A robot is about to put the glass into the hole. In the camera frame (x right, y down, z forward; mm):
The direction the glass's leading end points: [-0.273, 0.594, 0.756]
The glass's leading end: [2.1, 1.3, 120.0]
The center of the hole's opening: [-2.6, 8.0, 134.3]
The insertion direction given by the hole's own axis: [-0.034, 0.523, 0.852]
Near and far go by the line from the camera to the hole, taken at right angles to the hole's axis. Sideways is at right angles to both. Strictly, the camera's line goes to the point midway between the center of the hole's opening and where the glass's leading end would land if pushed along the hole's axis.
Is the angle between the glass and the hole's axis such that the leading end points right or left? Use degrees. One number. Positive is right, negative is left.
-14

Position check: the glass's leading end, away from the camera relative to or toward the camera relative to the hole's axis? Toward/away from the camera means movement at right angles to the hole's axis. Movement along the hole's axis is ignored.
toward

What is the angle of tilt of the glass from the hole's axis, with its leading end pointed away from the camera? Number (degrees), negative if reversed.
-7

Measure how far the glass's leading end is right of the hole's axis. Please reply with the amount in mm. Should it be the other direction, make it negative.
4.3
